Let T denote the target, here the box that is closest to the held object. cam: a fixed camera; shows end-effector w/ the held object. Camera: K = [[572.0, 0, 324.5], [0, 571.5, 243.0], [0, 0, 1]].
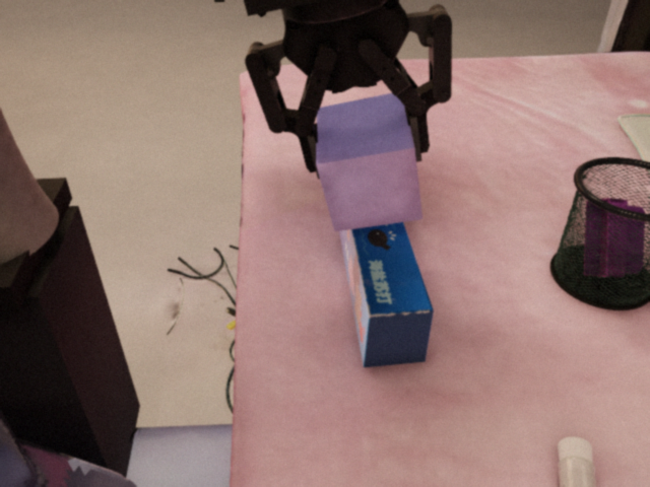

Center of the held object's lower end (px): (375, 195)
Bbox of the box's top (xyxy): [336, 161, 434, 314]
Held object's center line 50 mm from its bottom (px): (366, 147)
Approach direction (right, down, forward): [0.00, 0.80, 0.60]
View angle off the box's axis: 54.9 degrees
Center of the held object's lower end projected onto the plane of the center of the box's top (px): (374, 215)
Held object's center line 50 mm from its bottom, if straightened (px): (379, 140)
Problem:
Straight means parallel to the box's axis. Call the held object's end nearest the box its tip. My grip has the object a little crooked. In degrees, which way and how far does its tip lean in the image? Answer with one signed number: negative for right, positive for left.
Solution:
-10.7°
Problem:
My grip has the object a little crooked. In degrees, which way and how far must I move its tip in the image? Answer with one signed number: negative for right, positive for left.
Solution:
10.7°
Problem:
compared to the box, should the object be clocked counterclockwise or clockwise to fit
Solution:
counterclockwise
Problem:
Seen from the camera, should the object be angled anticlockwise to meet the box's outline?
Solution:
Yes
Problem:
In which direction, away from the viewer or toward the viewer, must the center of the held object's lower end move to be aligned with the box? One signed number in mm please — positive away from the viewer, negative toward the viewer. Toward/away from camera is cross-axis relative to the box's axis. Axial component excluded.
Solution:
-12.3
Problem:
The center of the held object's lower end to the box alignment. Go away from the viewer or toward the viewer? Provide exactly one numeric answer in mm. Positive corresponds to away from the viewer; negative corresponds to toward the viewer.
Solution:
-12.3
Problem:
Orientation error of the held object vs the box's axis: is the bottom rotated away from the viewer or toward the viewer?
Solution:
Away
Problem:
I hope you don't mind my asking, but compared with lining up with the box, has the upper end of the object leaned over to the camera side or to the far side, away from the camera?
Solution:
Camera side
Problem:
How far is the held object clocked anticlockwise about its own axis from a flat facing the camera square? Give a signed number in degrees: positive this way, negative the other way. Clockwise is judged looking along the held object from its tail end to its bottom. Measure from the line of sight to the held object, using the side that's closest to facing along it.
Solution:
-4.2
